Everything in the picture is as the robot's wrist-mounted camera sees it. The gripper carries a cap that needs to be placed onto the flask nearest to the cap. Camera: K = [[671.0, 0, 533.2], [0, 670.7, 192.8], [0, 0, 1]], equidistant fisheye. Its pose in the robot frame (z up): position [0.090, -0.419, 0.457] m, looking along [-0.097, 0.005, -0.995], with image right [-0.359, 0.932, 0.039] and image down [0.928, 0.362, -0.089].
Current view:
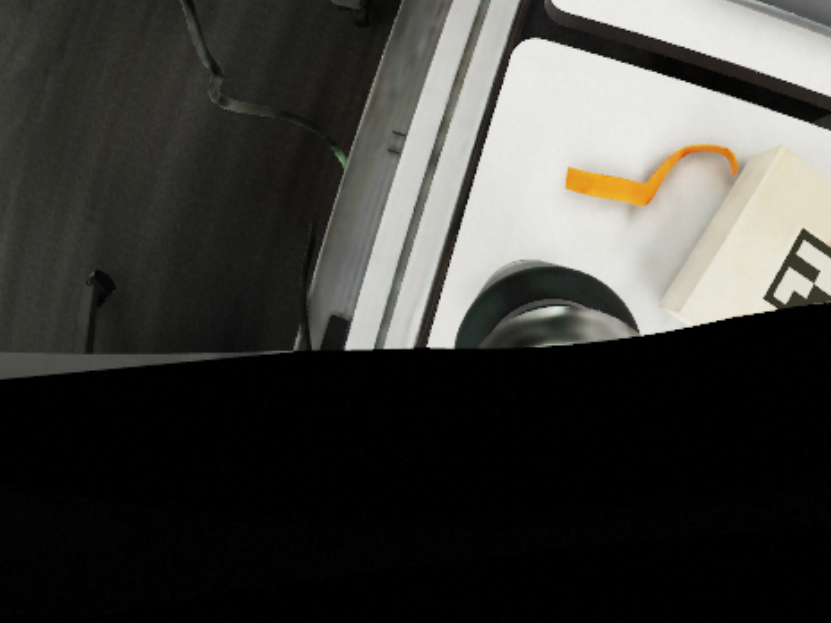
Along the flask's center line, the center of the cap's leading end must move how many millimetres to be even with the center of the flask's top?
Hard to tell when looking along the axis: about 15 to 37 mm. A look from the side would settle it.

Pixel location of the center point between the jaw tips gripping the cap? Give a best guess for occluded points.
(562, 377)

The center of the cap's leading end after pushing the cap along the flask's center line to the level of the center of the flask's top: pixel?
(558, 382)

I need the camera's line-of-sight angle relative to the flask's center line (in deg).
12

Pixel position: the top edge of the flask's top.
(557, 303)

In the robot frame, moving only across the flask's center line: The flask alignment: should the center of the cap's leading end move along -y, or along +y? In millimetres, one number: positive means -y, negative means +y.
1

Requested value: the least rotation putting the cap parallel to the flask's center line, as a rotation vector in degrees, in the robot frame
[4, -21, 0]

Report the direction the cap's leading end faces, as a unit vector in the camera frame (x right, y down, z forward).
[0.03, -0.27, 0.96]

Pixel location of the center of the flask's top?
(557, 381)

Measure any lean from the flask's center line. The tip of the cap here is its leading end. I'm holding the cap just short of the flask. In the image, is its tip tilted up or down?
Up

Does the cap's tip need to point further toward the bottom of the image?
Yes

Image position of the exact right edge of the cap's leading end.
(662, 395)

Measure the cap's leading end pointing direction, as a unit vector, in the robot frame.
[-0.35, -0.06, -0.93]

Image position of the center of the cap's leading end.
(563, 394)

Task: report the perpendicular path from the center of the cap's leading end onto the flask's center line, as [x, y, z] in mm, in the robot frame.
[-0.1, -0.5, 0.0]

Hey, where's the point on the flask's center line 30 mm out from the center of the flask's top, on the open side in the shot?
(565, 402)

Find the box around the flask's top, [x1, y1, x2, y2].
[478, 304, 634, 455]

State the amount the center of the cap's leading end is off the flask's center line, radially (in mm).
1
